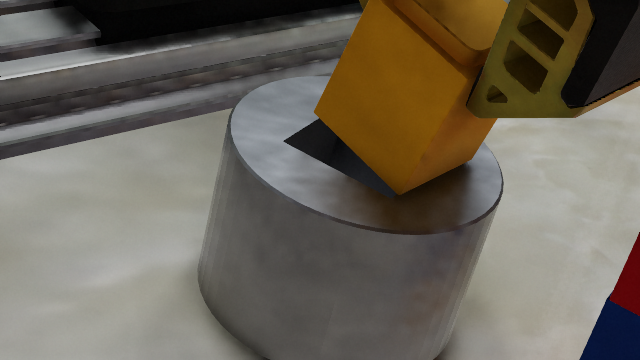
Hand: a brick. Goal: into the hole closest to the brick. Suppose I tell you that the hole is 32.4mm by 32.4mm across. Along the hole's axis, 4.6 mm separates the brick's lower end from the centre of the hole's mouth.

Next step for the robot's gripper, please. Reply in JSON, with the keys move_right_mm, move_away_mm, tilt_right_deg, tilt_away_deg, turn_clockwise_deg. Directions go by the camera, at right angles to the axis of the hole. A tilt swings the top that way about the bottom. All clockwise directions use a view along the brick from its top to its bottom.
{"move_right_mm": -5.7, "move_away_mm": -1.2, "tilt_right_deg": -11, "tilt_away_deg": 7, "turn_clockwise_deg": -10}

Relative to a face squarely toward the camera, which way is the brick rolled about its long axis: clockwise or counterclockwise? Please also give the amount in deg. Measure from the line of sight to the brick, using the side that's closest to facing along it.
Clockwise, 24 degrees
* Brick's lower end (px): [393, 136]
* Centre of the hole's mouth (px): [367, 146]
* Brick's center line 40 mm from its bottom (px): [461, 15]
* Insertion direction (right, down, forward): [-0.22, 0.82, 0.53]
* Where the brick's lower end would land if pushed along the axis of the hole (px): [389, 150]
